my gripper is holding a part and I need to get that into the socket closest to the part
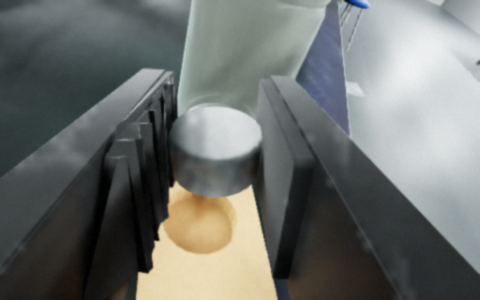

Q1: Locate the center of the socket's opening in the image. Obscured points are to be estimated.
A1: (201, 216)

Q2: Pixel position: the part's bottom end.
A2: (215, 167)

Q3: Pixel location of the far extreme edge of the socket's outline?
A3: (211, 188)

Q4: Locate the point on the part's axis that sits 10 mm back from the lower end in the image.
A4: (216, 140)

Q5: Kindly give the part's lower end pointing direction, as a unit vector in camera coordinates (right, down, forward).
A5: [-0.07, 0.78, 0.62]

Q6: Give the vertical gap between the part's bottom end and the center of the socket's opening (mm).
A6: 34 mm

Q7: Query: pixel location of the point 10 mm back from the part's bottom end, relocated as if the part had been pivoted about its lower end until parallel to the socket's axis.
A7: (223, 143)

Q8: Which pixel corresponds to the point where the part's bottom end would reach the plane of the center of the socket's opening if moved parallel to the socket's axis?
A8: (195, 226)

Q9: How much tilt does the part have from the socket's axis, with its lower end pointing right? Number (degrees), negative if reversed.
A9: 13.0

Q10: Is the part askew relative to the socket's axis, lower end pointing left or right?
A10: Right

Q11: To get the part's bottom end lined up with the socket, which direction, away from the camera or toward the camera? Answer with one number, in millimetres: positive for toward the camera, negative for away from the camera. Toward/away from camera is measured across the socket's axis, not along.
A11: -5

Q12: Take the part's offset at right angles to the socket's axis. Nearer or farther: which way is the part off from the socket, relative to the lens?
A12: Nearer

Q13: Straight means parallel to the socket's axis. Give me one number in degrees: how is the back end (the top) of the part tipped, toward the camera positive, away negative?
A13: -3.7°
